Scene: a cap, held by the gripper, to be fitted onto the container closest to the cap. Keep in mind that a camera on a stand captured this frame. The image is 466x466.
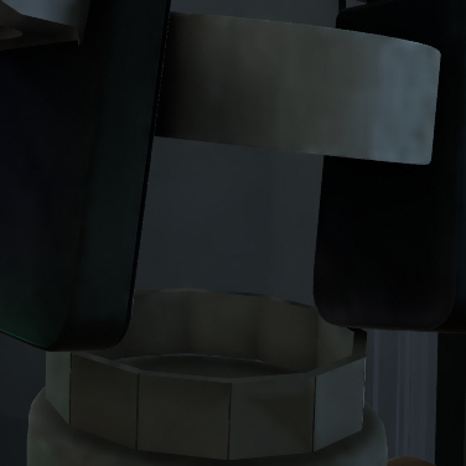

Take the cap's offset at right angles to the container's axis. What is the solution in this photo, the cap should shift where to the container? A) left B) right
A

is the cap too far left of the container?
no

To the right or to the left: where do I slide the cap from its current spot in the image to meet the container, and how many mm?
To the left, 1.7 mm

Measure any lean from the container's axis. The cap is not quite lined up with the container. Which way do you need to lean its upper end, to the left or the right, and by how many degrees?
To the left, 4.4°

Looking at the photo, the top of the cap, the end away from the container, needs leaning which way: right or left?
left

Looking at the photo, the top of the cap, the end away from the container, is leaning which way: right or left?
right

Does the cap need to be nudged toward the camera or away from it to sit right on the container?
Away from it

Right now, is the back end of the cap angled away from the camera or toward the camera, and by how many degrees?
Away from the camera, 8.7 degrees

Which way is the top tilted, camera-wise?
Away from the camera.

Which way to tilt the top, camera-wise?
Toward the camera.
